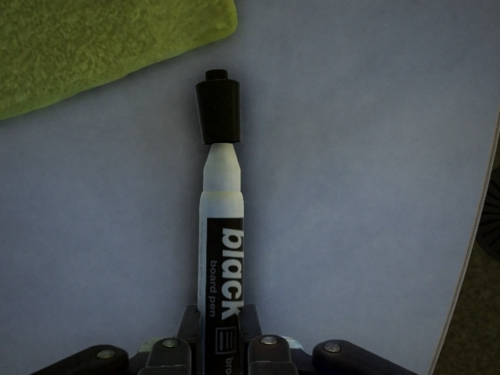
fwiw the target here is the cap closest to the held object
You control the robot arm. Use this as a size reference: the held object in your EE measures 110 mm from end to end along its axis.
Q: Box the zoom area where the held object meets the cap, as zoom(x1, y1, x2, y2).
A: zoom(170, 130, 310, 270)
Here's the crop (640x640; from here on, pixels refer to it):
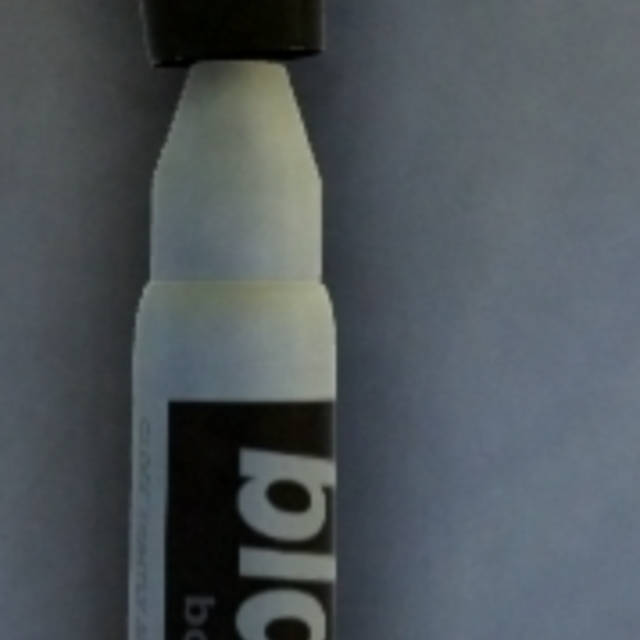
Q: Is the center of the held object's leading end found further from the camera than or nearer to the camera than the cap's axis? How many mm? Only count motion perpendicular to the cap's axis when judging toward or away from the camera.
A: Can't tell exactly from this view: somewhere between 9.0 mm nearer and 7.0 mm further. A closer look or another angle would help.
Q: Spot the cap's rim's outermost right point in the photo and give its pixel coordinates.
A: (321, 49)
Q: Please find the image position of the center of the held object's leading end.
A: (238, 66)
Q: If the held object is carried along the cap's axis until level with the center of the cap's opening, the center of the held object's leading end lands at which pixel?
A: (237, 54)
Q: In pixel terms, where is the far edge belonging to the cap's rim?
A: (237, 62)
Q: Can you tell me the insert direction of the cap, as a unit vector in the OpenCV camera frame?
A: [-0.08, -1.00, -0.03]
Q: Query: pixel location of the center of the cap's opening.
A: (237, 56)
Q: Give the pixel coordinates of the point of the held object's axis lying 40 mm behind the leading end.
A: (233, 532)
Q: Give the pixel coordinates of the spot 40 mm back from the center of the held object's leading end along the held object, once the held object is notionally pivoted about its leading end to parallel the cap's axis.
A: (277, 527)
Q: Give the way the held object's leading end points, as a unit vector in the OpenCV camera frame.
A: [0.01, -1.00, 0.04]
